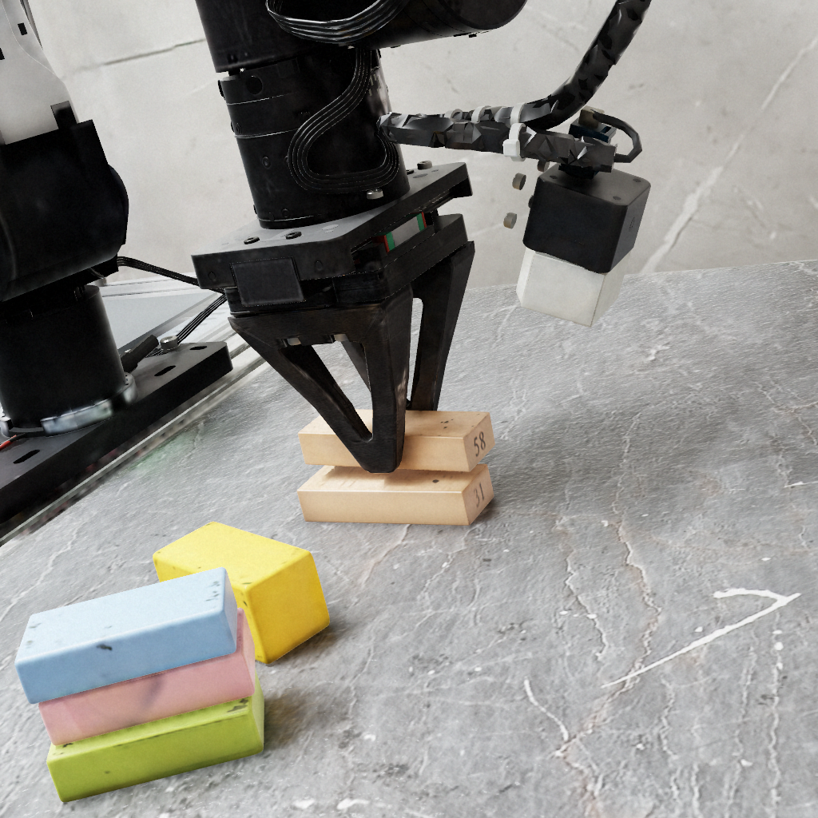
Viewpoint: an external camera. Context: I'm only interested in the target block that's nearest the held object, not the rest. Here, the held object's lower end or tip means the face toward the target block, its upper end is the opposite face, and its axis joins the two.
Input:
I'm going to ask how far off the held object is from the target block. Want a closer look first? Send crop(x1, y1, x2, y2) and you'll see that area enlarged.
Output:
crop(180, 190, 610, 620)
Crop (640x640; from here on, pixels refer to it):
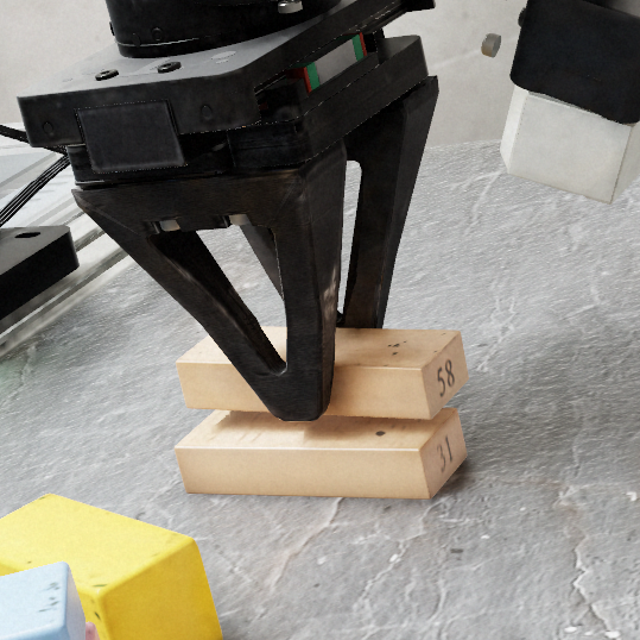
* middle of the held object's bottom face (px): (325, 394)
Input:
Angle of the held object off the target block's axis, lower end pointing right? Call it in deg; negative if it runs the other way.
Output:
-2
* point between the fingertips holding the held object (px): (322, 384)
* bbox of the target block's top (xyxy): [170, 405, 459, 450]
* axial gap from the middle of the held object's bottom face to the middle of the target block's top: 6 mm
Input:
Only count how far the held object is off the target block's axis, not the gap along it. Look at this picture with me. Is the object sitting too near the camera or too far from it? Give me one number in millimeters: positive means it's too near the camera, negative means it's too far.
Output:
-5 mm
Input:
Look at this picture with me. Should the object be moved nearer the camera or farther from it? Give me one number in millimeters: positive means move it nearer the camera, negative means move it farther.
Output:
+5 mm
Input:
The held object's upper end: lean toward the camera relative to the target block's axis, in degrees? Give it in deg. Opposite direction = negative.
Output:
1
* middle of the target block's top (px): (312, 427)
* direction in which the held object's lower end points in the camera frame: [0.19, 0.92, 0.36]
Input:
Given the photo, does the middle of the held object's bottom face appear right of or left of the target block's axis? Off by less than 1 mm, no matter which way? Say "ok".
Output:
right
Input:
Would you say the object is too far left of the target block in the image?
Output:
No
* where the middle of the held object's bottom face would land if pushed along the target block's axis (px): (330, 415)
